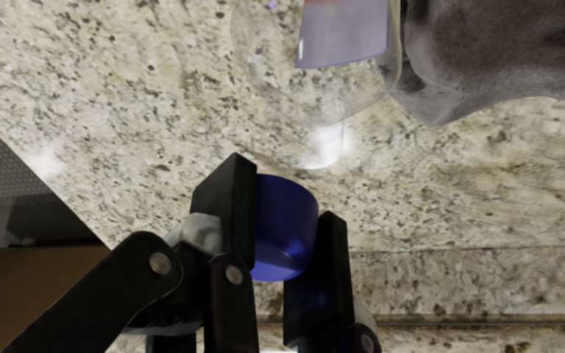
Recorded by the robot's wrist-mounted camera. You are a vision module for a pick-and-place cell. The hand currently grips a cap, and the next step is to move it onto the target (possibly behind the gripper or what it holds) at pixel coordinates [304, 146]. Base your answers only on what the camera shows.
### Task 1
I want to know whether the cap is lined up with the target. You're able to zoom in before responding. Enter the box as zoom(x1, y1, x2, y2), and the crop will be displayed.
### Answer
zoom(120, 30, 430, 340)
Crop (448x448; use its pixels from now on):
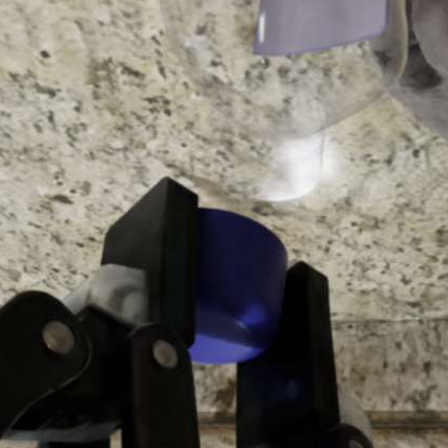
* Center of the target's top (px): [267, 168]

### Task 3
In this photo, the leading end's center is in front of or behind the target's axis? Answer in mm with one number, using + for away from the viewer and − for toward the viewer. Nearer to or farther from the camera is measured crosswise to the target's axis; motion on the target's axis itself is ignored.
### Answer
-7
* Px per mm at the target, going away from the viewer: 2.7
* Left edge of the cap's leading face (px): [140, 239]
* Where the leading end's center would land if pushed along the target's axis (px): [231, 144]

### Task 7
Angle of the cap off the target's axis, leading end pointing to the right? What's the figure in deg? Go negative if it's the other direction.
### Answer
1
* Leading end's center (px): [213, 251]
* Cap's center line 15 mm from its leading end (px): [202, 313]
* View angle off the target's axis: 51°

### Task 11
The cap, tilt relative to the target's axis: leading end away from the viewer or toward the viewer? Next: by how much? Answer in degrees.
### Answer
0°

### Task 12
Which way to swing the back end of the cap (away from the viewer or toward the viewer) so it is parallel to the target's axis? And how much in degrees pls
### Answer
0°
